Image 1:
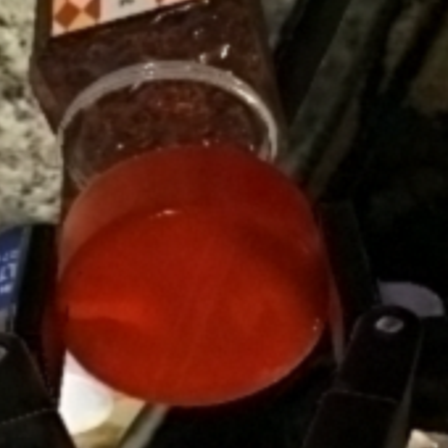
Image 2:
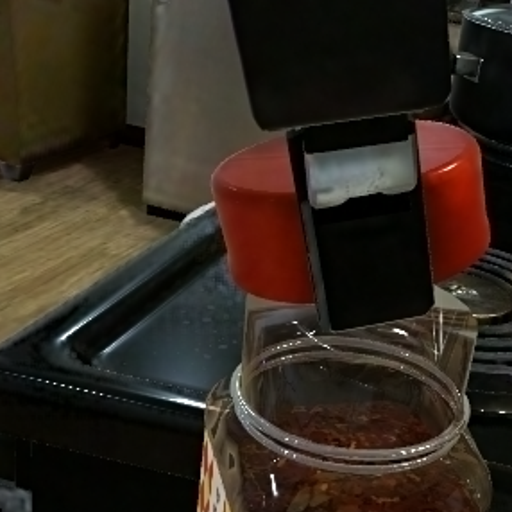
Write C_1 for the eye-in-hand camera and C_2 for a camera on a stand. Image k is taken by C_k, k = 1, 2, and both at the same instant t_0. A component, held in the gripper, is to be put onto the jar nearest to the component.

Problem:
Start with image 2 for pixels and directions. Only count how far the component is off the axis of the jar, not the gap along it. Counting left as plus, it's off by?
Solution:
2.5 mm
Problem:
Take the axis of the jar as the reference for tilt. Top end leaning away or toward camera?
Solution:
toward
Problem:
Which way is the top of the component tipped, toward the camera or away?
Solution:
toward
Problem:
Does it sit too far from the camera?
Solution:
Yes.
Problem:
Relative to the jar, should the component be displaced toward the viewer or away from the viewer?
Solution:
Toward the viewer
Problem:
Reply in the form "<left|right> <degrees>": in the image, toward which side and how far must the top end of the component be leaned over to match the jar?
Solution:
right 16.1
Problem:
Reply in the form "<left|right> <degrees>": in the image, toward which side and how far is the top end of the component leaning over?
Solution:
left 16.1
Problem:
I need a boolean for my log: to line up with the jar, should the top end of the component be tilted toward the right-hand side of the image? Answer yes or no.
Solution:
yes
